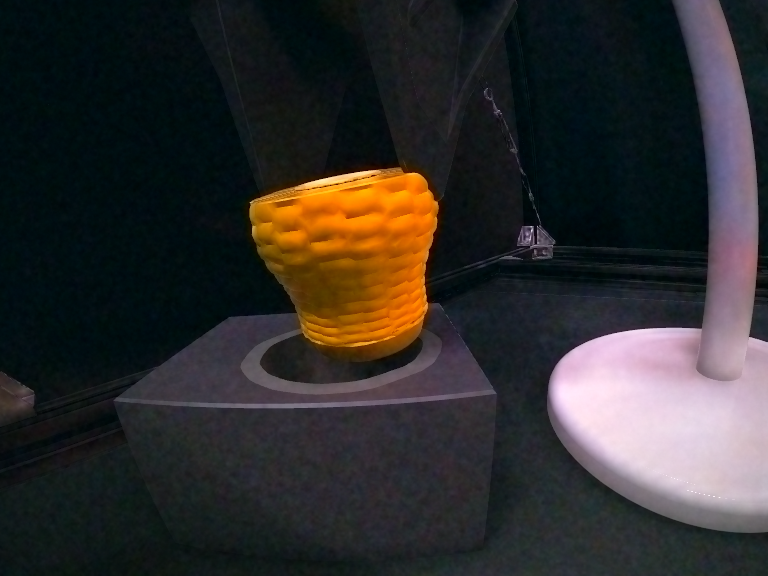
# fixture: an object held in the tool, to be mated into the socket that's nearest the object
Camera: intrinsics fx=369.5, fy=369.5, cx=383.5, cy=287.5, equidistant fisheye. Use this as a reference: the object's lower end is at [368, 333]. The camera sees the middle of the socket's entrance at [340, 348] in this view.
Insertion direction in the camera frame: [0.07, 0.98, 0.19]
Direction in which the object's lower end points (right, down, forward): [0.16, 0.92, 0.36]
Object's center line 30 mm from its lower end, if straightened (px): [357, 202]
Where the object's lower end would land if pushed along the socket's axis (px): [369, 343]
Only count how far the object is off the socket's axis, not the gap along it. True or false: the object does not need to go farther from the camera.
True
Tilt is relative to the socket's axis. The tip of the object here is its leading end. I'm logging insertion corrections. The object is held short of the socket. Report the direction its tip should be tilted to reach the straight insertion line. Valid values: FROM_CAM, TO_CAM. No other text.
TO_CAM
